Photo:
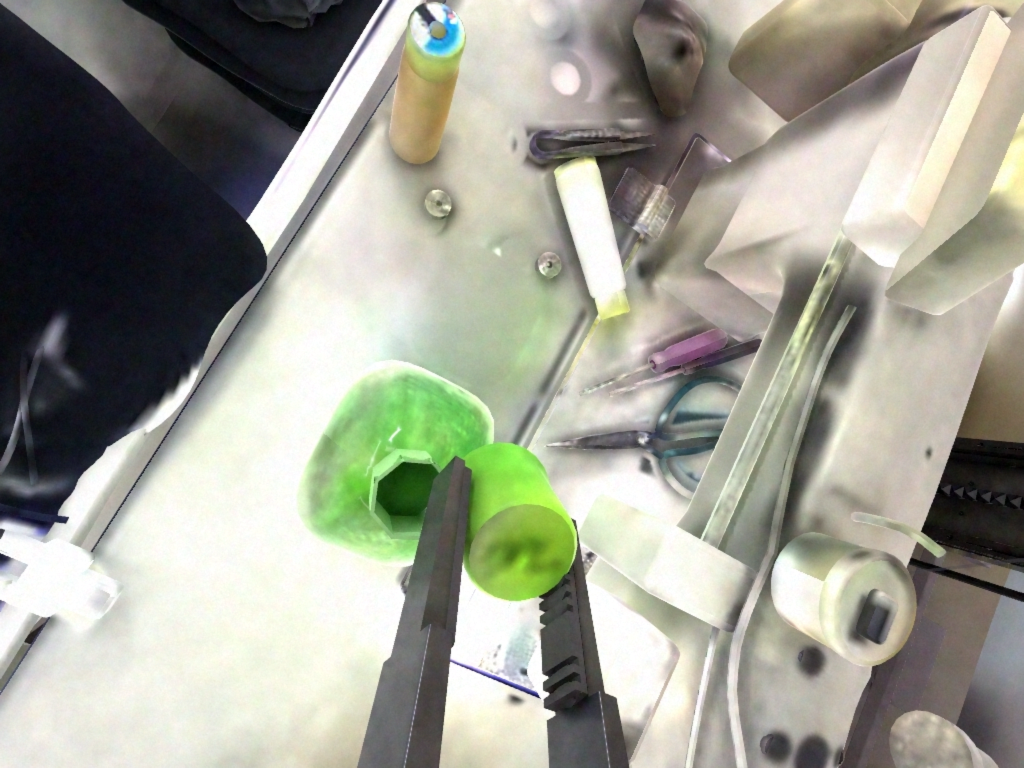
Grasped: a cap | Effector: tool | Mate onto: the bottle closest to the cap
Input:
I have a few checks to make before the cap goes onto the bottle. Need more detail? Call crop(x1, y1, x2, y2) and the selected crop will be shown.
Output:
crop(310, 370, 640, 700)
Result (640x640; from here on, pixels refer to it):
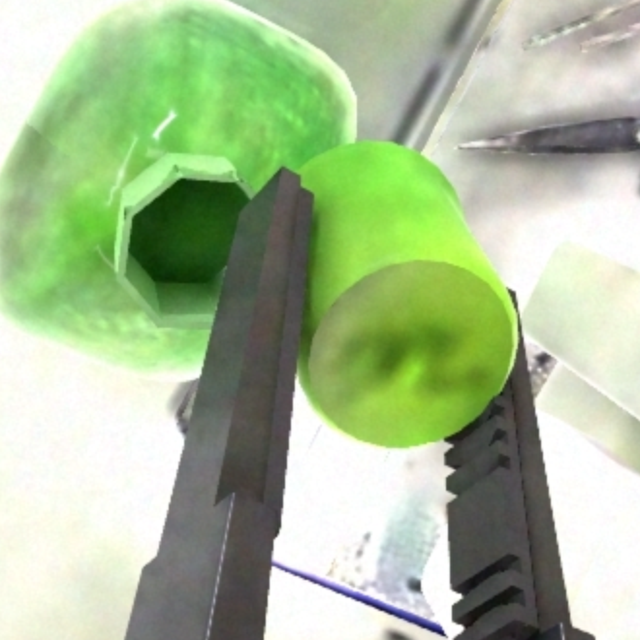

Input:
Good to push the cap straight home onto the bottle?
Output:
Not yet. Swing the cap's rear end 2° to the right and 14° toward the top of the picture, pivoting on its leading end. Shift the cap 0.0264 m to the left and 0.0040 m toward the bottom of the picture. Then push it straight on.

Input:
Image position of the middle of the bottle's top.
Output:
(201, 250)

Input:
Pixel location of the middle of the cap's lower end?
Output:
(362, 238)

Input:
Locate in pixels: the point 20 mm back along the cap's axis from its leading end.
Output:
(389, 295)

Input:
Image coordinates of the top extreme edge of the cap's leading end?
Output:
(368, 138)

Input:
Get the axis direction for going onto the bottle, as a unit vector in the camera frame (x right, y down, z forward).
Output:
[-0.29, 0.00, 0.96]

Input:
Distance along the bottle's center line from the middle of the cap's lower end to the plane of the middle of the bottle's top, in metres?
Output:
Unclear when looking along the axis: about 0.0010 to 0.0200 m. A look from the side would help.

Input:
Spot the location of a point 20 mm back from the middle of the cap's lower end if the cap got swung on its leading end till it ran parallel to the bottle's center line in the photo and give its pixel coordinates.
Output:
(396, 265)

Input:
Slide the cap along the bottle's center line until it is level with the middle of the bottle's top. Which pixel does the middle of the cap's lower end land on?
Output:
(341, 220)
